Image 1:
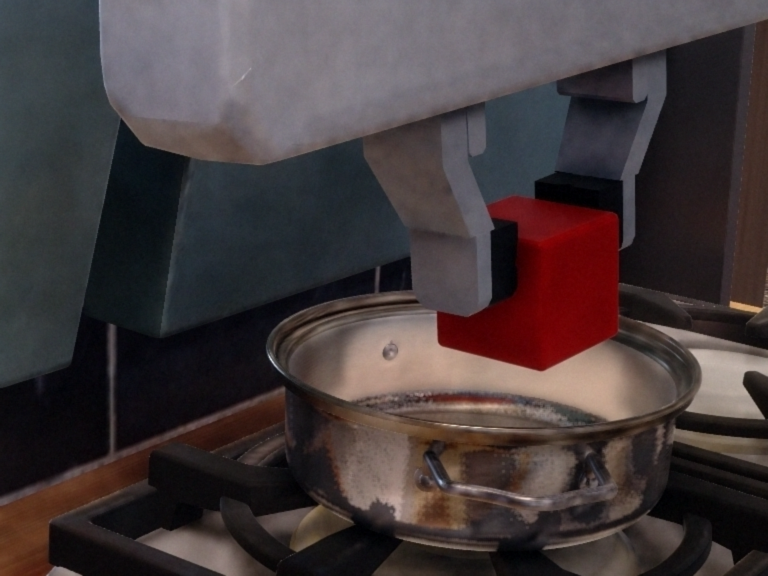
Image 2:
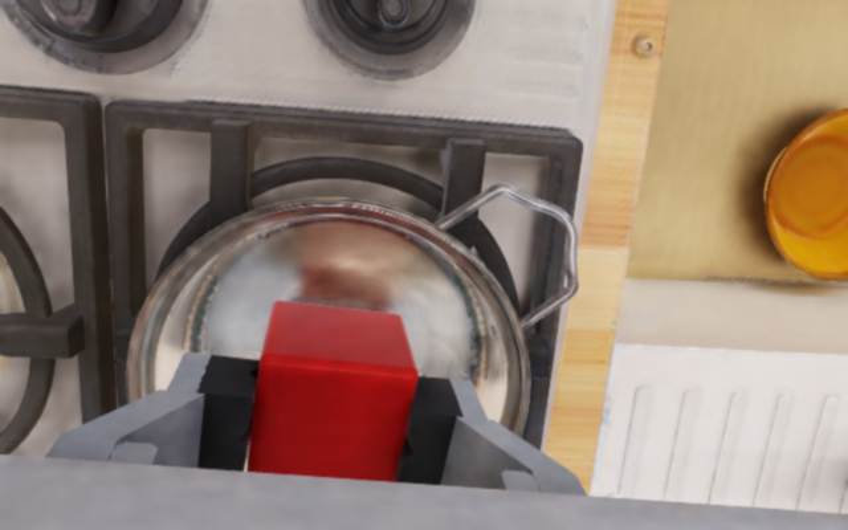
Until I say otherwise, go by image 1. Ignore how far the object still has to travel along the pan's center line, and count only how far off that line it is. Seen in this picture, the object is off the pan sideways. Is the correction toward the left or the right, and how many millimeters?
Toward the left, 10 mm
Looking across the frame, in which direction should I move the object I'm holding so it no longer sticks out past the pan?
To the left.
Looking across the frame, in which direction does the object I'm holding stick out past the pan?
To the right.
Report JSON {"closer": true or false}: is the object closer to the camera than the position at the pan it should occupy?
{"closer": true}
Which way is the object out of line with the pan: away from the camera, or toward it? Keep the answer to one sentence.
It is out of line toward the camera.
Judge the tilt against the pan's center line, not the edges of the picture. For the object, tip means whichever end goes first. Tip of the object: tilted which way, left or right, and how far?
5° to the right
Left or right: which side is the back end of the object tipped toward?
Left
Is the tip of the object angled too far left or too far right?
Too far right
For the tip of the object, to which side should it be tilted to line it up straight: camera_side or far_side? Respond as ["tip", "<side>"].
["tip", "camera_side"]
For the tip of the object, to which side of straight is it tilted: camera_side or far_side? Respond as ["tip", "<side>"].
["tip", "far_side"]
